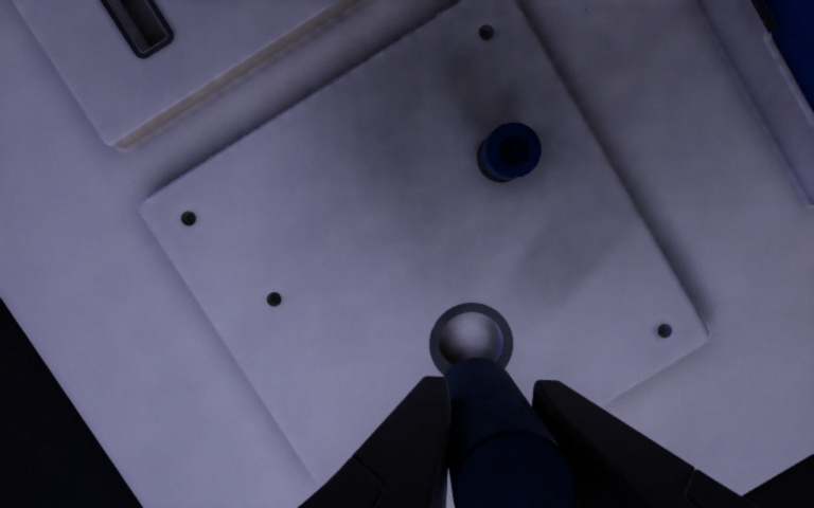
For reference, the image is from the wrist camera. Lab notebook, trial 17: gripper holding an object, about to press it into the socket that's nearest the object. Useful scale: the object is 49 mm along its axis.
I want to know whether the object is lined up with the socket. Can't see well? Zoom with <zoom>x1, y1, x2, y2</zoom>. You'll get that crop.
<zoom>300, 198, 610, 508</zoom>
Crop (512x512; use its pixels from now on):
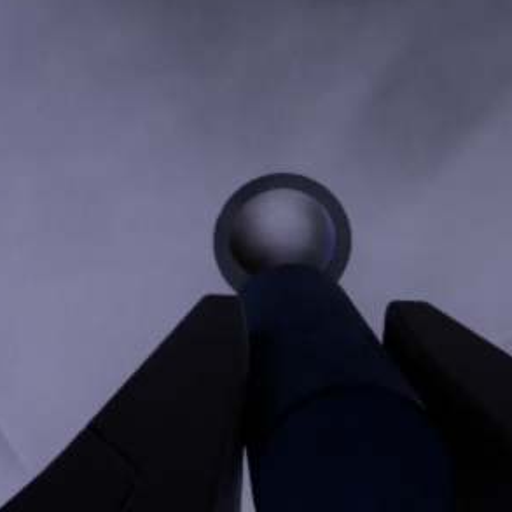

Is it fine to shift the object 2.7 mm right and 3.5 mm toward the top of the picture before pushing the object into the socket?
No. Swing the object's rear end 3° toward the bottom of the picture, pivoting on its leading end. Then make that move, and push it straight in.

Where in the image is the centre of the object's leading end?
[291, 325]

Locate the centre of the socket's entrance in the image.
[282, 241]

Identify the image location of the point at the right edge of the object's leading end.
[354, 325]

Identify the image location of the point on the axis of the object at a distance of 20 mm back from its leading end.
[310, 373]

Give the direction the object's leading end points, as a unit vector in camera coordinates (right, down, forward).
[0.01, -0.02, 1.00]

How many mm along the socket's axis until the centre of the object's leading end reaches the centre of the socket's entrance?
Unclear when looking along the axis: probably 19 to 36 mm. A side view would help.

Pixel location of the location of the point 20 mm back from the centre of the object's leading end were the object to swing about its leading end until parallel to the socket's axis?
[315, 382]

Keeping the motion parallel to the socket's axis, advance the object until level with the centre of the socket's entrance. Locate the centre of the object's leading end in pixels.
[265, 263]

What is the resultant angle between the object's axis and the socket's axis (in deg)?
3°
